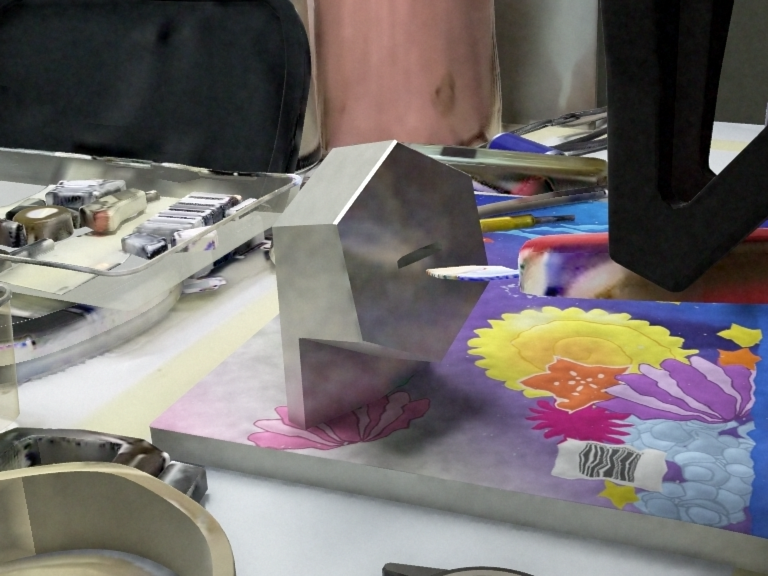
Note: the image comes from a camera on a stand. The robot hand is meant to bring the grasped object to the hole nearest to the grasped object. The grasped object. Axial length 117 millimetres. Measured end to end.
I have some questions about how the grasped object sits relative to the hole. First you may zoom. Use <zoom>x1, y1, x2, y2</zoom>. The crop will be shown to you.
<zoom>310, 130, 580, 400</zoom>
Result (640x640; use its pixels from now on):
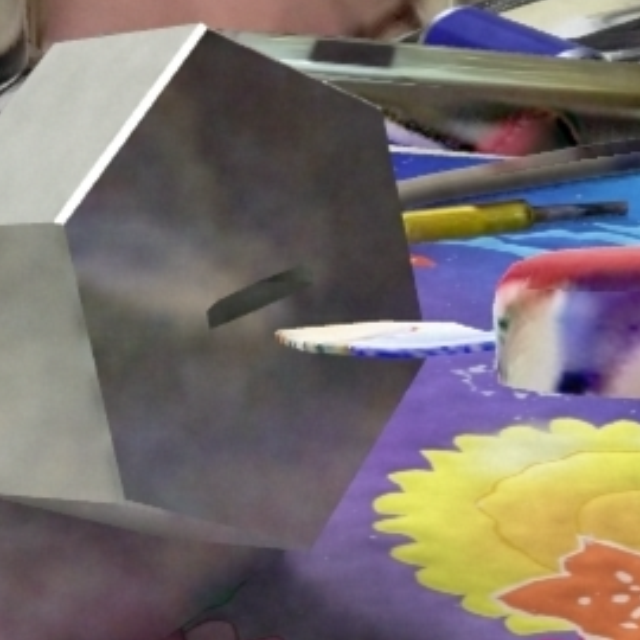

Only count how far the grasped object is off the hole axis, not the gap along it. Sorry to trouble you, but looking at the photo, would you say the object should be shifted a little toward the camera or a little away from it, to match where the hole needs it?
toward

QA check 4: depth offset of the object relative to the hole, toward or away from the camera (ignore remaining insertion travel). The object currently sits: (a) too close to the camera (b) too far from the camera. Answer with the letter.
b

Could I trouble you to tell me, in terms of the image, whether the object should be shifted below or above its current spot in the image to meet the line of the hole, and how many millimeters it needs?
Above, 4.1 mm

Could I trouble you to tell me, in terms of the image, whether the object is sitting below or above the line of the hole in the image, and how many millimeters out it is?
Below, 4.1 mm

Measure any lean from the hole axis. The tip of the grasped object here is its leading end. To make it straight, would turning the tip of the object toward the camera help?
No

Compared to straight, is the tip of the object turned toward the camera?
Yes

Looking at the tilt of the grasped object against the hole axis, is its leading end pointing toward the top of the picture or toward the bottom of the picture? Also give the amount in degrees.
0°
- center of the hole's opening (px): (260, 294)
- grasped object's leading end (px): (276, 335)
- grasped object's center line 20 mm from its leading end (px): (444, 335)
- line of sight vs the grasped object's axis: 51°
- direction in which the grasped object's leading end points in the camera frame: [-0.75, -0.01, 0.66]
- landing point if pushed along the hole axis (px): (268, 335)
